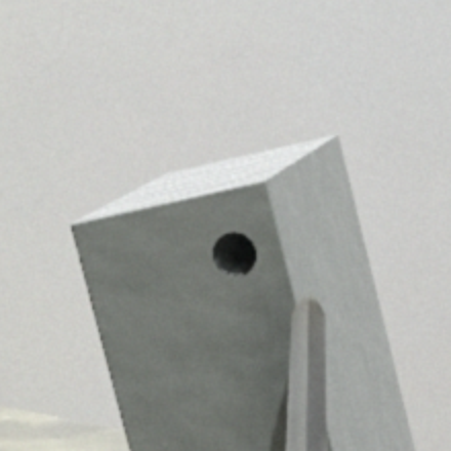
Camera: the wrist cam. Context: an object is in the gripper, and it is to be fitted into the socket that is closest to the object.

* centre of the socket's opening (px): [234, 254]
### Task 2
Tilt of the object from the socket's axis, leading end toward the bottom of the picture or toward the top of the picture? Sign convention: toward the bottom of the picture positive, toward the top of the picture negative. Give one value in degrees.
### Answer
-7.9
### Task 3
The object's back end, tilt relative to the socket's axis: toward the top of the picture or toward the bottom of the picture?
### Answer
down
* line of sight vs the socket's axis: 15.8°
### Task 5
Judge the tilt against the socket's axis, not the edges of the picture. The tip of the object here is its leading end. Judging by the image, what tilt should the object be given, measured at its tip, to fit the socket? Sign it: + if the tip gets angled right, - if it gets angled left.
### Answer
10.5°
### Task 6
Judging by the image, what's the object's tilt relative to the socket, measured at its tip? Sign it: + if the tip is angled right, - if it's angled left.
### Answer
-10.5°
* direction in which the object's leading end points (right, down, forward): [-0.04, -0.33, 0.94]
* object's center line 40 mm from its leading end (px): [306, 420]
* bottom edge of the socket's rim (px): [234, 277]
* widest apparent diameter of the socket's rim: 45 px
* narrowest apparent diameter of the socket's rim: 43 px
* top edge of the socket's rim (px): [234, 232]
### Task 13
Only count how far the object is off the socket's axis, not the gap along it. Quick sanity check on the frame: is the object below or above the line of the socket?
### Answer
Below
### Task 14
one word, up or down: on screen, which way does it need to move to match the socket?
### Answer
up
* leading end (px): [308, 300]
